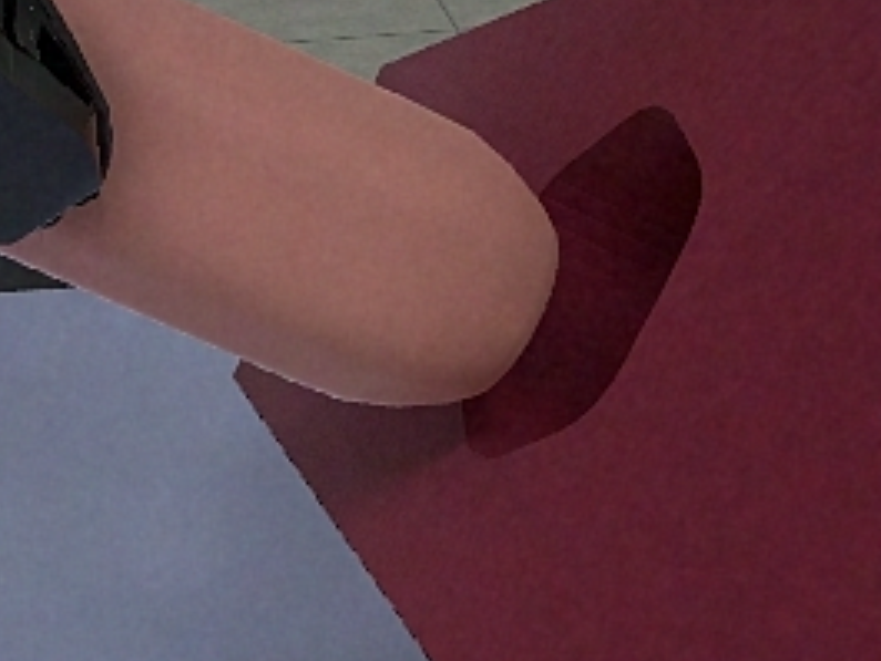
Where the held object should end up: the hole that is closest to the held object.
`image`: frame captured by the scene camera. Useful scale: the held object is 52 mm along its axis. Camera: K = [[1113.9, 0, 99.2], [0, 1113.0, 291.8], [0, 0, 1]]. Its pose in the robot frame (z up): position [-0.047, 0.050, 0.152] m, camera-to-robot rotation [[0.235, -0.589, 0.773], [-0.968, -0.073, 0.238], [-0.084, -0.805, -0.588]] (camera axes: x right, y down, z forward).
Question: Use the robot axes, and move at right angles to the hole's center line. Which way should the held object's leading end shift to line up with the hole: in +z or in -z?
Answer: +z
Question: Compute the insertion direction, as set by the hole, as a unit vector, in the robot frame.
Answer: [0.00, -0.90, -0.44]
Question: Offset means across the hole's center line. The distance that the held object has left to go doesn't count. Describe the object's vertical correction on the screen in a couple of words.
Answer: Move it up
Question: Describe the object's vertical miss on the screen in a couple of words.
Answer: Too far down
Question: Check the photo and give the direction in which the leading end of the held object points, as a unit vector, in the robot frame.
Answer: [0.01, -0.91, -0.42]
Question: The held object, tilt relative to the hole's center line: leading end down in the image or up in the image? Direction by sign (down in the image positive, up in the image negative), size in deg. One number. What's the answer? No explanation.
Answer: -1
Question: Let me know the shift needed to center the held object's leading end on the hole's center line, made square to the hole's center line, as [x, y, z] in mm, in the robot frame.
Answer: [0.0, -1.7, 3.5]
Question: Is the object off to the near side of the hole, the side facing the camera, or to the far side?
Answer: far
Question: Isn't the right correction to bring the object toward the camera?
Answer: Yes
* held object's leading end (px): (505, 311)
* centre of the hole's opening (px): (563, 283)
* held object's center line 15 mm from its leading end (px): (311, 225)
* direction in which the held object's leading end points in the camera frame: [0.92, 0.40, 0.04]
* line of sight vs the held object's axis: 69°
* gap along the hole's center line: 0.2 cm
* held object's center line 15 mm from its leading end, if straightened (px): (313, 221)
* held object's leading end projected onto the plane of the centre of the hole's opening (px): (529, 322)
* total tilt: 1°
